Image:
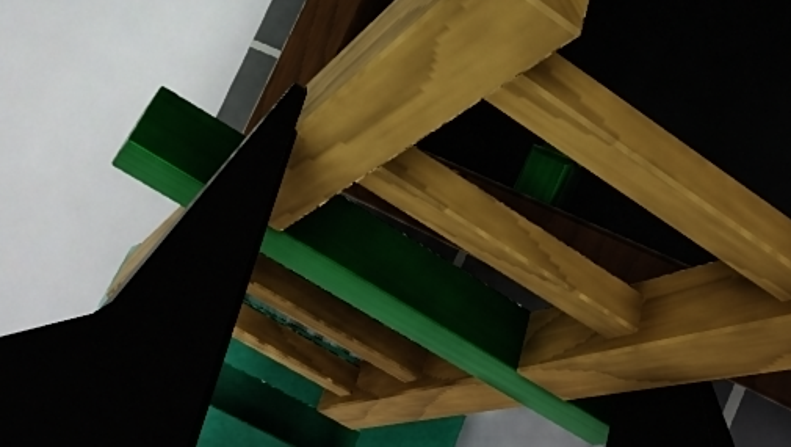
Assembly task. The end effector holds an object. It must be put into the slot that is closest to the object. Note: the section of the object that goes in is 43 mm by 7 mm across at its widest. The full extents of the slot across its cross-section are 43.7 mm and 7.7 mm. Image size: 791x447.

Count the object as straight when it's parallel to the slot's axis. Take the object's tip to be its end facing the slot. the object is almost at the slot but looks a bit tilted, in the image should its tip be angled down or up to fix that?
its tip should be angled up.
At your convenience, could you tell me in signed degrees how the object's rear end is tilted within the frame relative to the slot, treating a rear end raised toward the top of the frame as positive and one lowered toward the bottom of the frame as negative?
+12°
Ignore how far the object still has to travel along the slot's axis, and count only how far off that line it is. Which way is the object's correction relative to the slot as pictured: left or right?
Right
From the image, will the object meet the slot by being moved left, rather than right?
No
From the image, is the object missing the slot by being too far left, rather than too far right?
Yes
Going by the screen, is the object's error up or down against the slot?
The error is up on the screen.
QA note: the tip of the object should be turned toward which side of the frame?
Right
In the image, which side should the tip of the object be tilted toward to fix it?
Right
